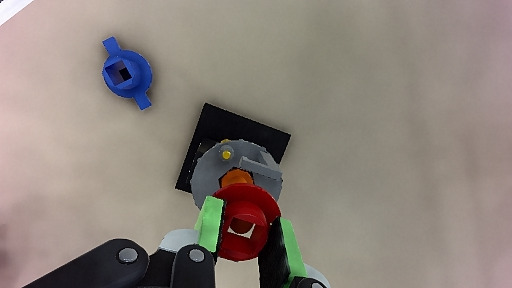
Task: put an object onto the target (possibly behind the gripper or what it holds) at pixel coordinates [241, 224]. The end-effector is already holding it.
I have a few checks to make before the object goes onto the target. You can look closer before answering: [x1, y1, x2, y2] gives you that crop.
[200, 150, 320, 270]
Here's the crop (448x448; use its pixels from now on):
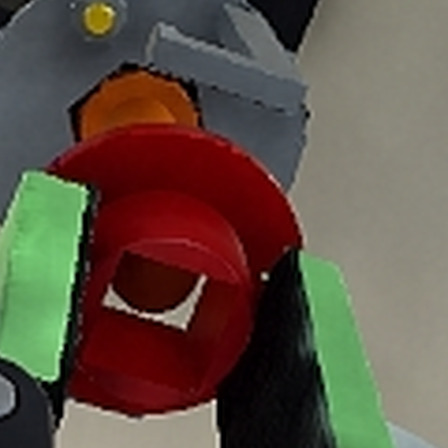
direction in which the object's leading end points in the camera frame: [-0.11, -0.18, 0.98]
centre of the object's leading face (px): (153, 263)
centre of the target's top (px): (156, 276)
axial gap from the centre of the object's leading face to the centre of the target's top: 0.4 mm
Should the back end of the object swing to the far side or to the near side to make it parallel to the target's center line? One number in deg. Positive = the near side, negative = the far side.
0
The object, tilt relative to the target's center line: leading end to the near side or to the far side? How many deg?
0 deg
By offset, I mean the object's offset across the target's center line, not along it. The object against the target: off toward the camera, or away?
toward the camera
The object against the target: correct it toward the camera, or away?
away
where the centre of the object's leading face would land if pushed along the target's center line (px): (153, 262)
